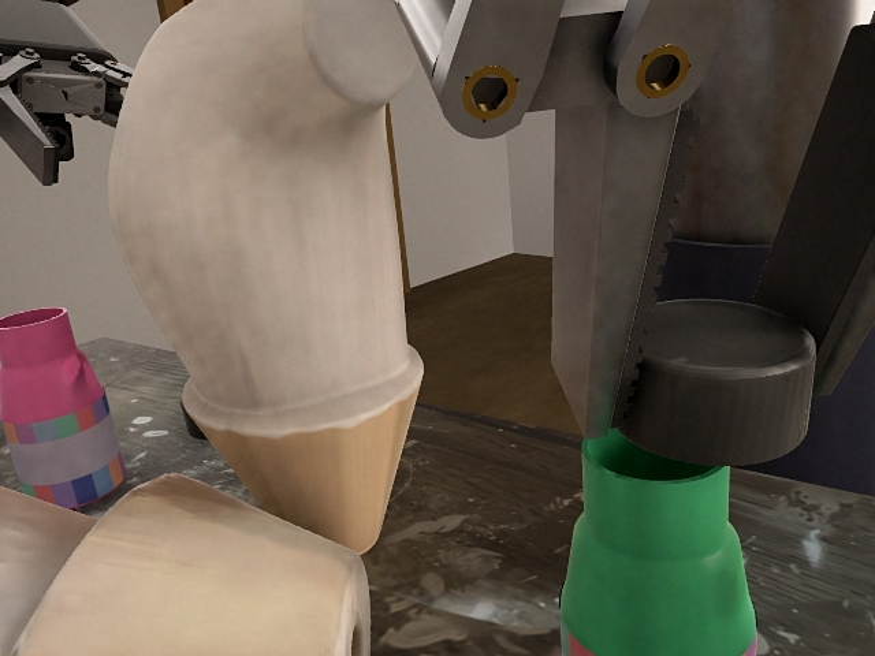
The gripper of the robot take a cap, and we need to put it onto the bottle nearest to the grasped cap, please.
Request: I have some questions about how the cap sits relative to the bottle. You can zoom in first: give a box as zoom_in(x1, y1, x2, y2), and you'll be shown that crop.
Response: zoom_in(415, 196, 875, 656)
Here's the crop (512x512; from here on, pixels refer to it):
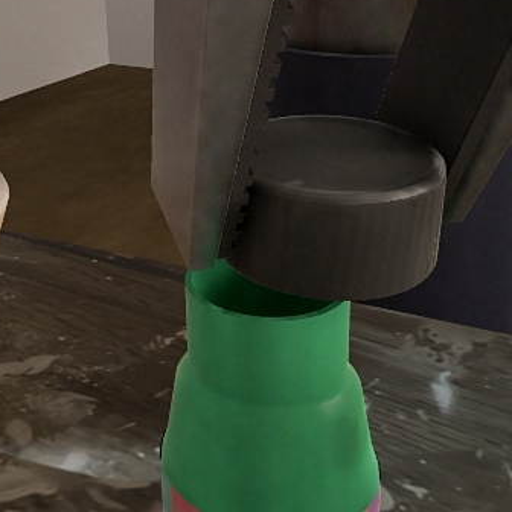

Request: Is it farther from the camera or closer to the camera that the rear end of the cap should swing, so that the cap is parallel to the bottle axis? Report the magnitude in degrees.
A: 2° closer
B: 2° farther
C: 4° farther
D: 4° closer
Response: C

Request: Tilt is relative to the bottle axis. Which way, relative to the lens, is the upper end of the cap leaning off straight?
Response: Toward the lens

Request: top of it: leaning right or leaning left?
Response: right

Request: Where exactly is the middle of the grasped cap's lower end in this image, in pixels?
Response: [320, 243]

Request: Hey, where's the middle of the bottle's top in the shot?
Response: [265, 279]

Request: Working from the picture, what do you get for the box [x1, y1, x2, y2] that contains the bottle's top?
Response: [186, 245, 350, 320]

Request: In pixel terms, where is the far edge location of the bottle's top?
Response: [267, 245]

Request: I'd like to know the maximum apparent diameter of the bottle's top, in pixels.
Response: 165 px

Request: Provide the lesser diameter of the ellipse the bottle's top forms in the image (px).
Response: 75 px

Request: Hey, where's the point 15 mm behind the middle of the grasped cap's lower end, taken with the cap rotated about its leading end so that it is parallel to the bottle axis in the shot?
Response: [322, 161]

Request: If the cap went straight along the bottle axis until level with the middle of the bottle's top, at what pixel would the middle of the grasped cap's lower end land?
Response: [320, 281]
